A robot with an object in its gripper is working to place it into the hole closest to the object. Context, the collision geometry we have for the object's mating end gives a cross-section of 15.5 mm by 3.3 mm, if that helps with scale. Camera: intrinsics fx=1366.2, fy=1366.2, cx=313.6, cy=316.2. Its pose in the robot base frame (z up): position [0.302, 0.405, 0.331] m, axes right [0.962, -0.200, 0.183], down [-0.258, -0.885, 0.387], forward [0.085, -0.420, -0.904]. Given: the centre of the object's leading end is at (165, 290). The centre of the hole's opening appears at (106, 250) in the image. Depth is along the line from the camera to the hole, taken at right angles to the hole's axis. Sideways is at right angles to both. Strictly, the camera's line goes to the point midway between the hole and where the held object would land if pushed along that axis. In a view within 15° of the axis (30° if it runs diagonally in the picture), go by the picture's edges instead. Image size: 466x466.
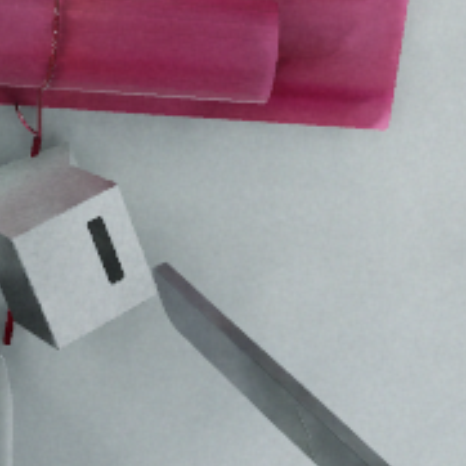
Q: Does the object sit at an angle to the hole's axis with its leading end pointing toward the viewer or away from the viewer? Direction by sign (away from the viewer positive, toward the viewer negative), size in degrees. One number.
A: +5
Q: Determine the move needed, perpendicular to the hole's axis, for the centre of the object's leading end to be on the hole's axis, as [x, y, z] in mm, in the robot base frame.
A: [1.9, 0.7, -0.8]
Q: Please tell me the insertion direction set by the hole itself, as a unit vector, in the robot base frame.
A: [-0.41, 0.01, -0.91]
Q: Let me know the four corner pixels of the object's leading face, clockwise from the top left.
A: (148, 267), (162, 260), (181, 312), (167, 319)
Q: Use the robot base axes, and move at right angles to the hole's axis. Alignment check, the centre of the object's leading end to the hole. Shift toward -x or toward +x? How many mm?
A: +x, 1.9 mm
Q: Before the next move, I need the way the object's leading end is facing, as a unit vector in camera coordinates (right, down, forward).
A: [-0.44, -0.34, 0.83]
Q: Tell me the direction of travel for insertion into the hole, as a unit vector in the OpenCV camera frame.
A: [-0.57, -0.26, 0.78]
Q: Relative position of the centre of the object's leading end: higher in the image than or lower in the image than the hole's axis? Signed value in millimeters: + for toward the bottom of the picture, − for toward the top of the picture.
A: +2.0
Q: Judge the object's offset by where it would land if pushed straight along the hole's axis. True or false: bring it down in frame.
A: False
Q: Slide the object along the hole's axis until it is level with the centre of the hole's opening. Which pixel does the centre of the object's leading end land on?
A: (99, 257)
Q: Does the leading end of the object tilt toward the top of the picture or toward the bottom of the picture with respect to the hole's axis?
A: up
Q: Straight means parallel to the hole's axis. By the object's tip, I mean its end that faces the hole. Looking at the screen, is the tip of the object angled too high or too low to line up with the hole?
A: Too high
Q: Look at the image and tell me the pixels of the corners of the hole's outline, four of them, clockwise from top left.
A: (85, 223), (101, 214), (126, 277), (110, 286)
